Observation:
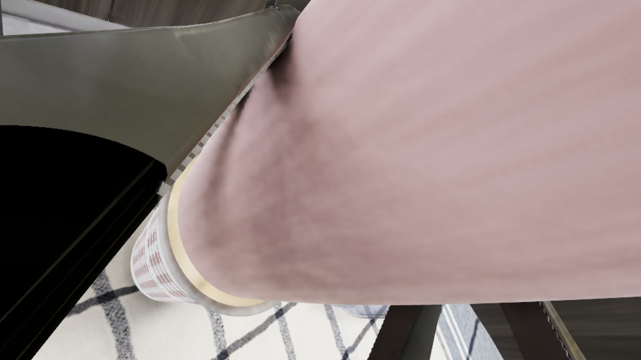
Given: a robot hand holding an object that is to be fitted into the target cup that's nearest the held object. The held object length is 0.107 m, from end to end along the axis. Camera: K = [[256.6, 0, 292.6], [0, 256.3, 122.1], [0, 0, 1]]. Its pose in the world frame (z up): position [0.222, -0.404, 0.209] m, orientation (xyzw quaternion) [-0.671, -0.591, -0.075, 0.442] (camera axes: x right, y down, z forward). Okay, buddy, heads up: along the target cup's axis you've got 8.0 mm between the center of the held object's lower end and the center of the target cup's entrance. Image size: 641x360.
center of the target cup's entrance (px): [249, 211]
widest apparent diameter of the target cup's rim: 165 px
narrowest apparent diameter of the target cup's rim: 138 px
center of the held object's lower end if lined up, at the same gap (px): [259, 206]
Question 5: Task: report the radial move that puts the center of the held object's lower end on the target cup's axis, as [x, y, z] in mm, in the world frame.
[-1.4, 5.0, 0.0]
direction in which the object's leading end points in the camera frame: [-0.63, 0.50, 0.59]
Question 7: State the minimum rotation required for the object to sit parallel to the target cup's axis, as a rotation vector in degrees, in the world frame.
[0, 0, 0]
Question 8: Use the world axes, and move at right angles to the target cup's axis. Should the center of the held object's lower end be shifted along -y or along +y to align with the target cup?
+y
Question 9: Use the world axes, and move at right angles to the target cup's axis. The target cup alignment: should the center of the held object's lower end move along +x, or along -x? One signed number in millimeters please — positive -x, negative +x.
+1.4
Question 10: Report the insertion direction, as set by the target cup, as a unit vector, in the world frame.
[0.00, 0.00, -1.00]
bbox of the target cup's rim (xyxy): [167, 142, 308, 307]
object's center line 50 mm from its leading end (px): [341, 160]
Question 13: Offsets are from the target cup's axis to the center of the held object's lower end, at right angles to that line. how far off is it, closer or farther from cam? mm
closer, 5.1 mm
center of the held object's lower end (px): [250, 211]
